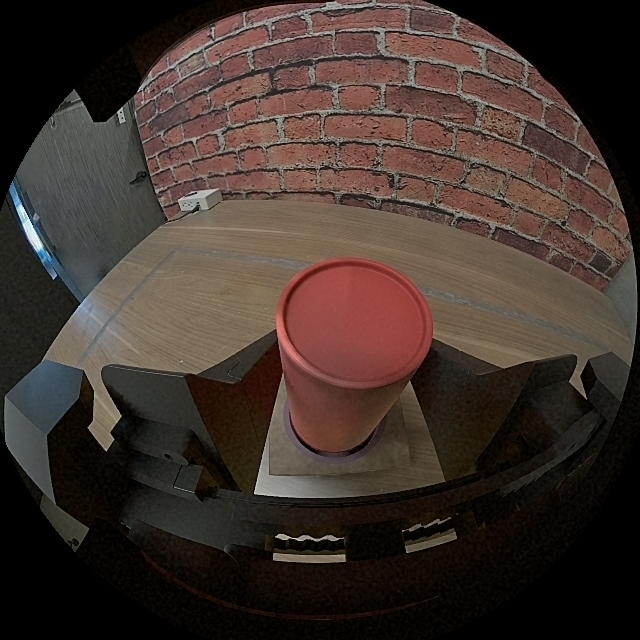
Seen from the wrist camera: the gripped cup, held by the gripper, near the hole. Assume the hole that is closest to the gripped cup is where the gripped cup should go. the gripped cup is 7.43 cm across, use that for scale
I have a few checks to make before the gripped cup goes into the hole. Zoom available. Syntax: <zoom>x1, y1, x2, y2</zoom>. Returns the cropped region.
<zoom>160, 210, 470, 520</zoom>
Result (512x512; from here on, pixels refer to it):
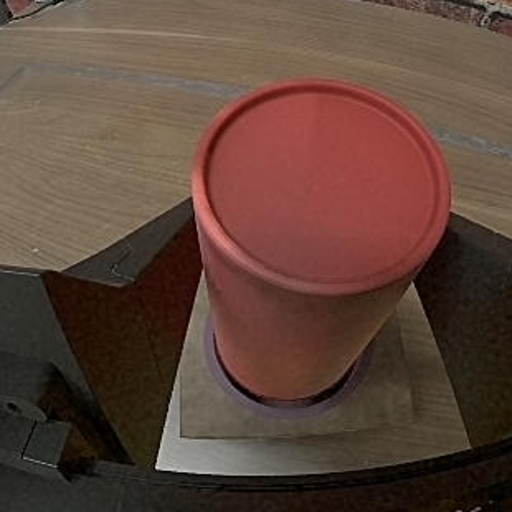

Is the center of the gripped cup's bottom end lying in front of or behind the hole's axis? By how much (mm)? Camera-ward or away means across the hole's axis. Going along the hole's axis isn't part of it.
Behind, 1 mm

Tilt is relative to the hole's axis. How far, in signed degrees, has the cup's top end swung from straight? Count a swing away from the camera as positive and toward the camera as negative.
-4°

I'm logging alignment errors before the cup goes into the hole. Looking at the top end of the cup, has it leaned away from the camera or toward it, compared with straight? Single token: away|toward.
toward

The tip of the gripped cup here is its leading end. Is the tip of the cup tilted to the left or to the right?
The tip is tilted to the left.

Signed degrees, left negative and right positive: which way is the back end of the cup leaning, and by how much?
+3°

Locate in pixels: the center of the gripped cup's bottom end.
x=288, y=329

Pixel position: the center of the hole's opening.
x=289, y=334

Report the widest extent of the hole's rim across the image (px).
151 px

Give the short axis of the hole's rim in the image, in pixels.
141 px

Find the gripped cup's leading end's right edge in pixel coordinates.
x=360, y=330

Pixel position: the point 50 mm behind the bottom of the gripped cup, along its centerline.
x=295, y=301

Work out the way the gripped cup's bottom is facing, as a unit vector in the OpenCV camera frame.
[0.00, 0.57, 0.82]

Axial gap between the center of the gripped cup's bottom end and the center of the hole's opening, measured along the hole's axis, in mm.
Can't tell exactly at this size: about 0 to 16 mm. A closer look would help.

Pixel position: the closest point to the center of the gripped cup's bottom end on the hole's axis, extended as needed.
x=289, y=330

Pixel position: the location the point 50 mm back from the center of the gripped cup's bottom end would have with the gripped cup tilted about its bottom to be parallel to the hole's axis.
x=289, y=293

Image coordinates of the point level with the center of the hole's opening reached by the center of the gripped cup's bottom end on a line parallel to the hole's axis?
x=287, y=333
